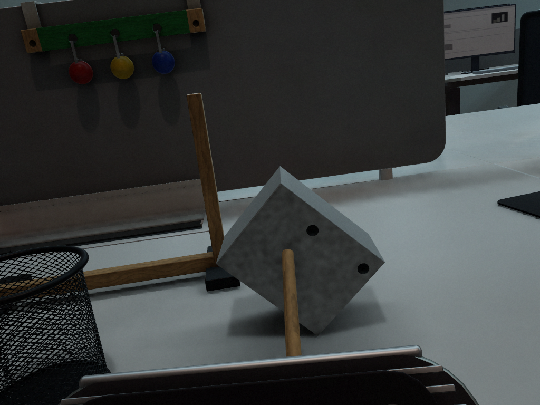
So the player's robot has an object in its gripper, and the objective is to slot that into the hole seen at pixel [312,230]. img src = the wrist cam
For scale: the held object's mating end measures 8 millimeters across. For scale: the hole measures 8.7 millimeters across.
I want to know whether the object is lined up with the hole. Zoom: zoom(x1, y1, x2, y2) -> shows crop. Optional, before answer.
zoom(230, 190, 350, 310)
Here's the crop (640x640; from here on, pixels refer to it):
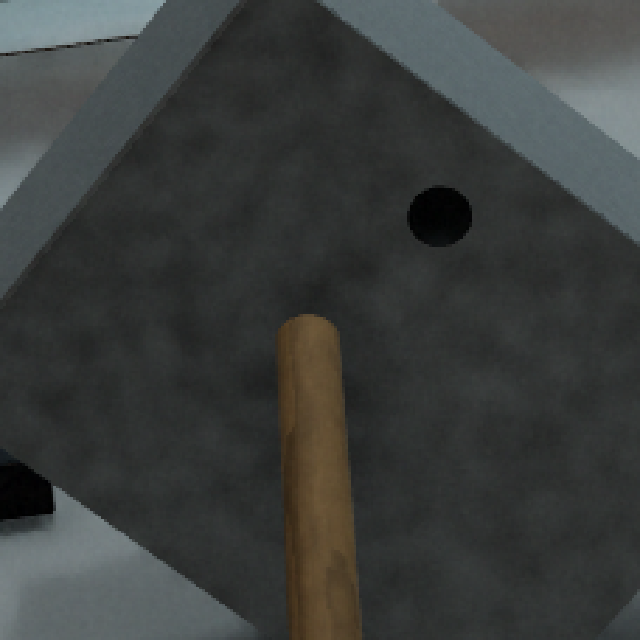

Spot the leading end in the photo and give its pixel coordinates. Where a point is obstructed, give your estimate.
(307, 334)

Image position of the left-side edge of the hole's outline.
(407, 221)

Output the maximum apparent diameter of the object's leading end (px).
64

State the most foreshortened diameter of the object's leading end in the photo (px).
50

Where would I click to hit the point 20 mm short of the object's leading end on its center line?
(313, 441)

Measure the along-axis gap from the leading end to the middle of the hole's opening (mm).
30.2

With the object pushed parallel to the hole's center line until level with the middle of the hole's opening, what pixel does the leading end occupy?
(301, 252)

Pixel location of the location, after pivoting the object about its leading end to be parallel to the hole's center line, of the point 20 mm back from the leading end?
(311, 397)

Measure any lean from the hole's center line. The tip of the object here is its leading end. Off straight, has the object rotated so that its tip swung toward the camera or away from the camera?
Toward the camera

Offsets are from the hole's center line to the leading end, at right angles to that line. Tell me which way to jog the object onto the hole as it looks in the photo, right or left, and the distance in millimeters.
Right, 19.3 millimeters

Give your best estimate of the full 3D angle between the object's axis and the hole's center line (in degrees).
17.2
